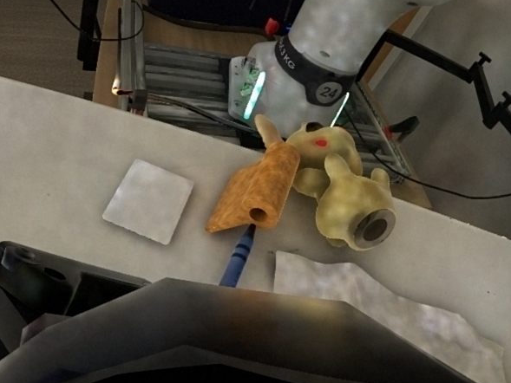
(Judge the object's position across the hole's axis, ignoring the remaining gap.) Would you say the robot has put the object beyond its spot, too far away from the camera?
Yes
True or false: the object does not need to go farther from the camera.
True
